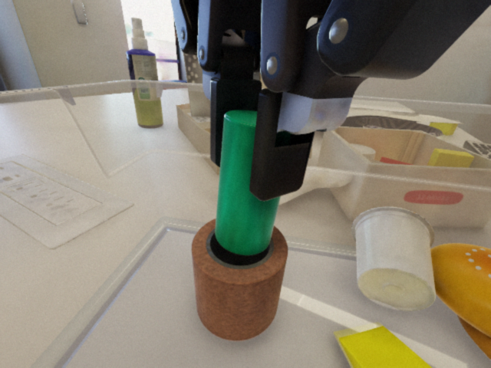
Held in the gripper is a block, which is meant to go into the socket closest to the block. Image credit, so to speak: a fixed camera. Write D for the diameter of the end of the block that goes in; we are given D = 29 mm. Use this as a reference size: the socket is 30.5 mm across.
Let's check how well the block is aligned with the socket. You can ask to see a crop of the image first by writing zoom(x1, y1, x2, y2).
zoom(170, 160, 300, 290)
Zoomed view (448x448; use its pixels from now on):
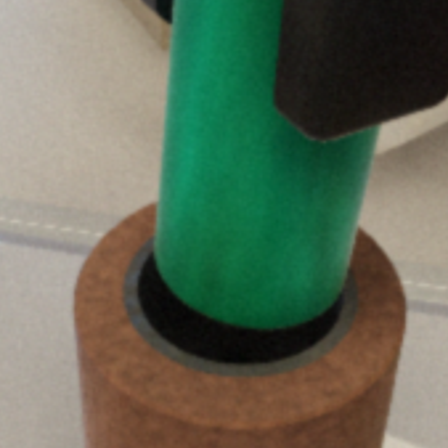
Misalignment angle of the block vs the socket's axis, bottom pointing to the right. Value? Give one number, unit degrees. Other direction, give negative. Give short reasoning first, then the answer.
Bottom at (249, 260)
20 mm back along its center line: (269, 147)
If it were straight, that would be at (256, 147)
The difference has a component of 13.4 px to the right
At about 7.3 px/mm, that's 13.4 / 7.3 = 1.8 mm
Its tail end leans asin(1.8 / 20) = 5° that way, so its bottom points to the left
So: -5
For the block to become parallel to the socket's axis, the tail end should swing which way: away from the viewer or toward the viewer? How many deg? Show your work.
Bottom at (249, 260)
20 mm back along its center line: (269, 147)
If it were straight, that would be at (256, 147)
The difference has a component of 1.6 px away from the viewer
At about 4.02 px/mm, that's 1.6 / 4.02 = 0.4 mm
Its tail end leans asin(0.4 / 20) = 1° that way, so its bottom points toward the viewer
So: 1° toward
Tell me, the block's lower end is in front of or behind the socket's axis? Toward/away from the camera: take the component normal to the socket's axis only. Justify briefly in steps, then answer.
Bottom at (249, 260), socket at (241, 283)
Gap along the axis ≈ 2.9 mm
Pushed straight in, it lands at (248, 275)
Its miss has a component of 8.2 px away from the viewer
Scale that way ≈ 4.67 px/mm
Offset = 8.2 / 4.67 = 1.8 mm
So: Behind
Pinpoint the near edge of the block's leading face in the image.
(246, 332)
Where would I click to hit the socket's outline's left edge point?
(138, 277)
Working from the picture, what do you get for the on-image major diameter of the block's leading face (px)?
193
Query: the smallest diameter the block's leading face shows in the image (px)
128
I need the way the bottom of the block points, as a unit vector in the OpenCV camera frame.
[-0.14, 0.88, 0.46]
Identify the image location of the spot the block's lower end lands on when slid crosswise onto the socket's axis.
(242, 268)
